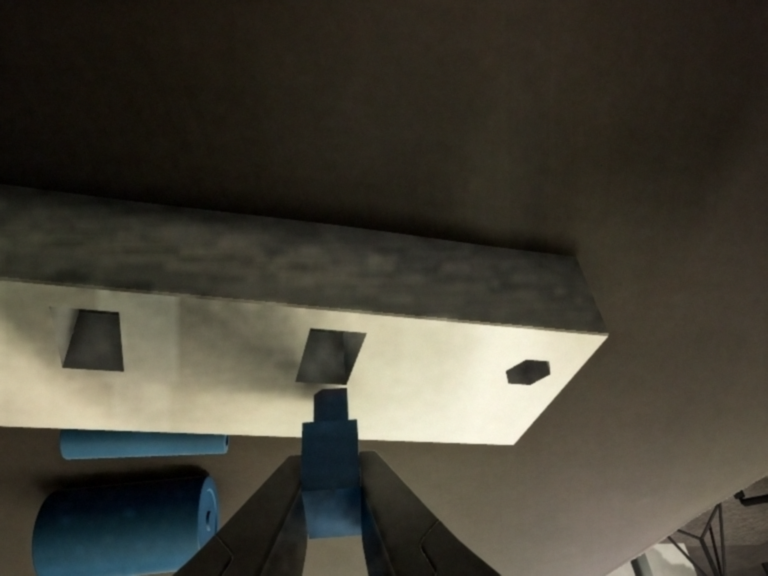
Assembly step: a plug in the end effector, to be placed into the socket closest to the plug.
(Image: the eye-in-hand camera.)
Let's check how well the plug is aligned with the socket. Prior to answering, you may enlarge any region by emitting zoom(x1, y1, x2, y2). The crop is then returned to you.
zoom(190, 270, 470, 550)
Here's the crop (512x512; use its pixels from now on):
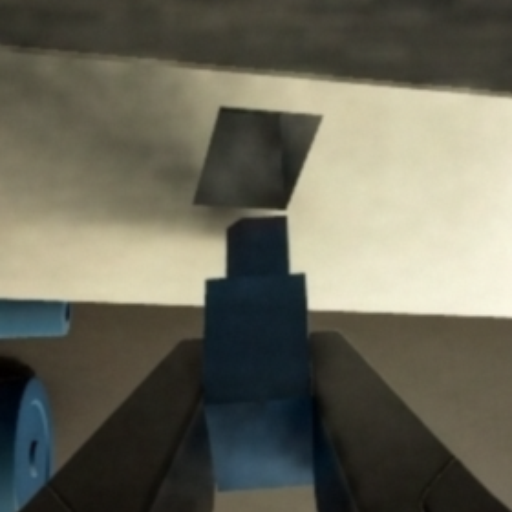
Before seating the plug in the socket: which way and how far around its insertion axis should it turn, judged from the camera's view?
clockwise 15°
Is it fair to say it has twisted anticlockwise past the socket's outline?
Yes
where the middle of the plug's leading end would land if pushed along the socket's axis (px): (258, 215)
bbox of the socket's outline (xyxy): [192, 106, 323, 210]
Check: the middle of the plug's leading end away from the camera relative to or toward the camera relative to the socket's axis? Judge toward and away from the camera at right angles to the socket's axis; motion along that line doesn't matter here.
away
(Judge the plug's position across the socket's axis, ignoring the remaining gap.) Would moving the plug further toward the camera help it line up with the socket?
Yes
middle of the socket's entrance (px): (255, 161)
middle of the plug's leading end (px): (260, 255)
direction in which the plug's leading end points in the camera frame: [-0.07, -0.68, 0.73]
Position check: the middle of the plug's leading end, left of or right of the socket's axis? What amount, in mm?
right, 0.1 mm
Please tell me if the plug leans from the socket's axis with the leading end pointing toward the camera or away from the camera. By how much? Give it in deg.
away, 6 deg
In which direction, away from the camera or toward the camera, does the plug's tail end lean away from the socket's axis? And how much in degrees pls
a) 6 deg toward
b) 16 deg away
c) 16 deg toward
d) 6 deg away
a
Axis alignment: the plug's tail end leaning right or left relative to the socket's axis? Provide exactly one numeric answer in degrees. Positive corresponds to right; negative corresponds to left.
-2
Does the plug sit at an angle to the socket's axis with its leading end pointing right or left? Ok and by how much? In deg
right, 2 deg
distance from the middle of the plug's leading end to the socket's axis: 12.8 mm
